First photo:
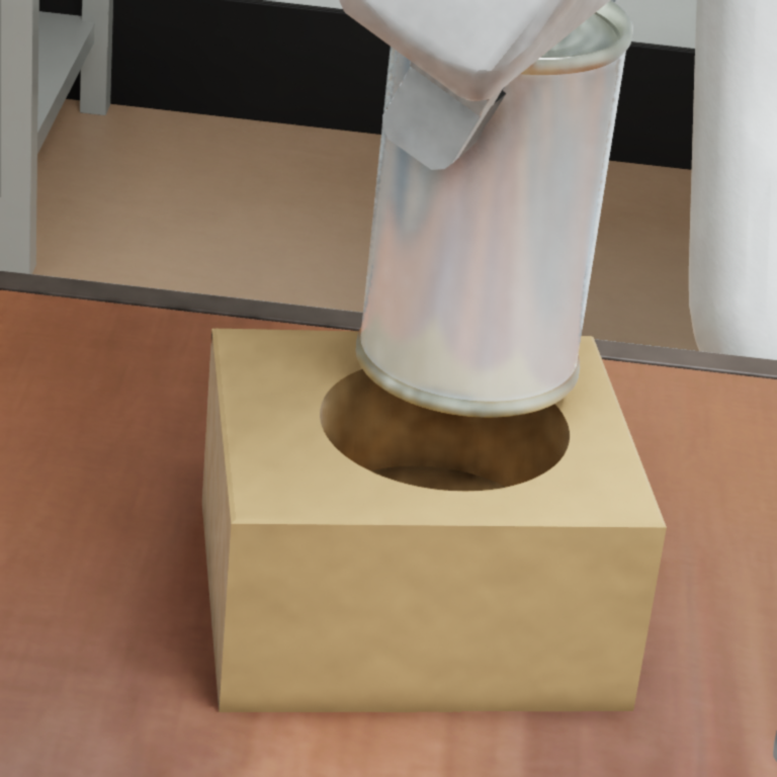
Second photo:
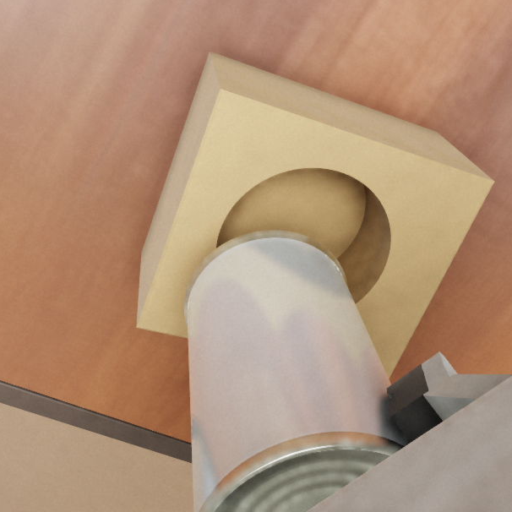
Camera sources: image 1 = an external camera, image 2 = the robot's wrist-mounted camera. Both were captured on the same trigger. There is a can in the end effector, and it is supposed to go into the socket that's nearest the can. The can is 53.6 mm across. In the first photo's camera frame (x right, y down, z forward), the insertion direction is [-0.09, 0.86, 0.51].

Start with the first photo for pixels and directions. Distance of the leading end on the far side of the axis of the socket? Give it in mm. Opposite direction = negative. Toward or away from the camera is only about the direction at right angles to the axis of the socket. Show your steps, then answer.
The first photo: leading end at (467, 360), socket at (444, 422)
The second photo: leading end at (267, 301), socket at (305, 250)
Let g be the gap along the axis, d the offset away from the first photo's camera, and s the offset to the right in the first photo
s ≈ 3.5 mm
In the first photo it looks 15.1 mm out along the axis: 0.86 g + 0.52 d = 15.1
In the second photo it looks -17.7 mm across the axis (right is positive): -0.79 d - 0.61 s = -17.7
Solving: g = 5.6 mm, d = 19.7 mm
Answer: 19.7

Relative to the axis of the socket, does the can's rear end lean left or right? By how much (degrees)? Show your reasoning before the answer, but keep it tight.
Leading end at (467, 360)
50 mm back along its center line: (491, 170)
If it were straight, that would be at (490, 171)
The difference has a component of 1.5 px right
At about 4.39 px/mm, that's 1.5 / 4.39 = 0.3 mm
Its rear end leans asin(0.3 / 50) = 0° that way
Answer: 0 deg
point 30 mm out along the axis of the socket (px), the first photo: (458, 309)
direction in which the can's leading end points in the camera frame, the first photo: [-0.10, 0.86, 0.50]
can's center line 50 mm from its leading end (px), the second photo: (292, 409)
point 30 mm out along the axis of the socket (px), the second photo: (325, 301)
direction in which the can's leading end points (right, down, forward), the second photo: [-0.17, -0.43, 0.89]
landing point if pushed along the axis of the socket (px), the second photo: (264, 292)
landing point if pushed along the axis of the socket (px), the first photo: (464, 382)
